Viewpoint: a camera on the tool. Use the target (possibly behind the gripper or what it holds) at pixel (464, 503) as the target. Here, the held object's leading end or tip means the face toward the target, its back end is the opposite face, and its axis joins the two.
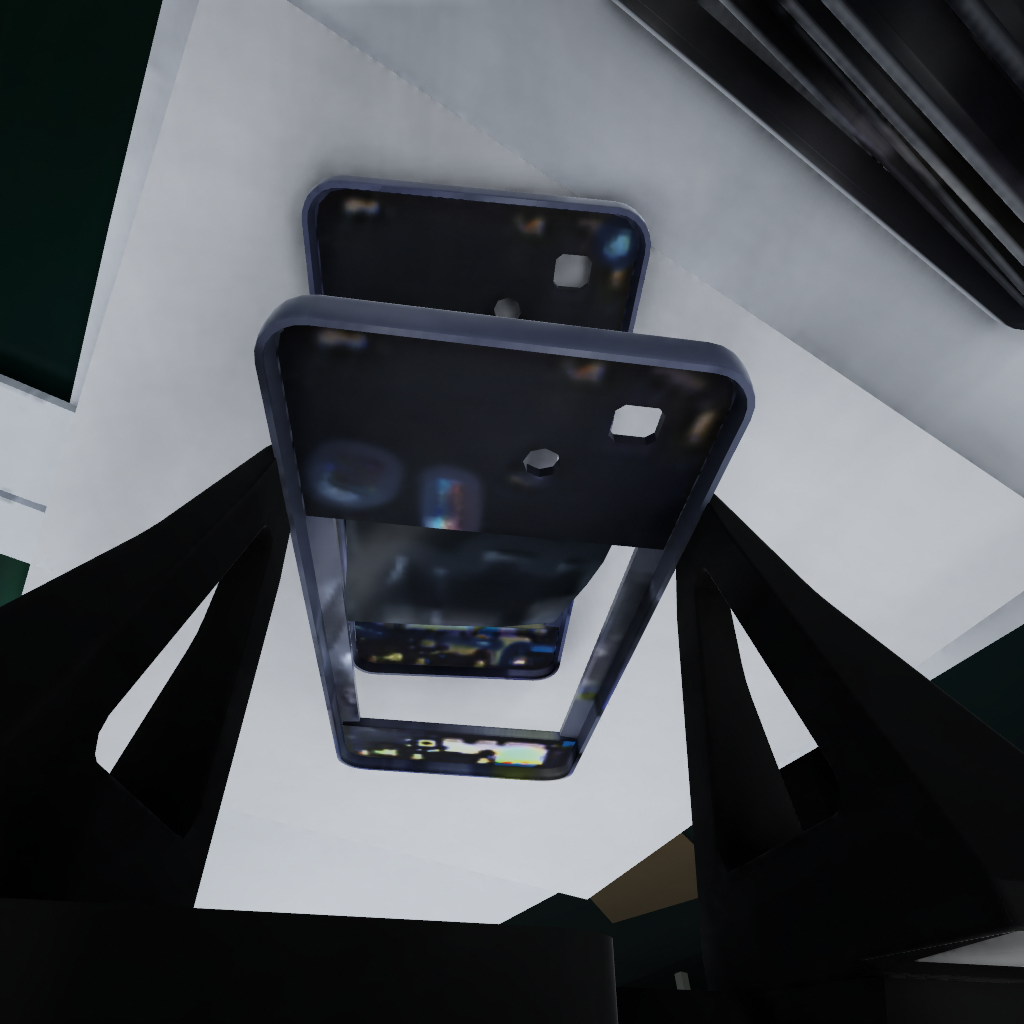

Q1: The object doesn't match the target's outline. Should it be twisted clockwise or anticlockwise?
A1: anticlockwise
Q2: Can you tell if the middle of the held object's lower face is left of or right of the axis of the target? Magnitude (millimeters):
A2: 5 mm right
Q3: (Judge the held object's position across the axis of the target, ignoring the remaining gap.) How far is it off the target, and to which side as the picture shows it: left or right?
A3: 5 mm to the right
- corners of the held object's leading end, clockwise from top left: (257, 284), (763, 345), (567, 762), (343, 746)
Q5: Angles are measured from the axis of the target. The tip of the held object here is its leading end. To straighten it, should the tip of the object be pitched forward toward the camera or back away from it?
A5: The tip should be pitched back away from the camera.
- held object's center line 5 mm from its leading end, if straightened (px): (474, 636)
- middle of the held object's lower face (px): (475, 620)
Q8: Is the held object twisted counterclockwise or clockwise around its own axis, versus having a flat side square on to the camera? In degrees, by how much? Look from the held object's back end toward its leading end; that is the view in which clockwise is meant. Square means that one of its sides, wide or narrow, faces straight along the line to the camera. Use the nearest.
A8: 2° clockwise
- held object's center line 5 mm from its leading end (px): (474, 638)
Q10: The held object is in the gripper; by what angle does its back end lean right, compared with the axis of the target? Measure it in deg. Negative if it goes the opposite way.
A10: -1
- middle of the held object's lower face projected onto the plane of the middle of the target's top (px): (479, 518)
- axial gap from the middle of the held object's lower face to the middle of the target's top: 40 mm
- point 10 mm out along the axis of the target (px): (462, 525)
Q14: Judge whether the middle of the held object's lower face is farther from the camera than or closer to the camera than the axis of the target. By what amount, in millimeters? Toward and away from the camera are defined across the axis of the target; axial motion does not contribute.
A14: 5 mm farther
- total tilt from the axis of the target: 9°
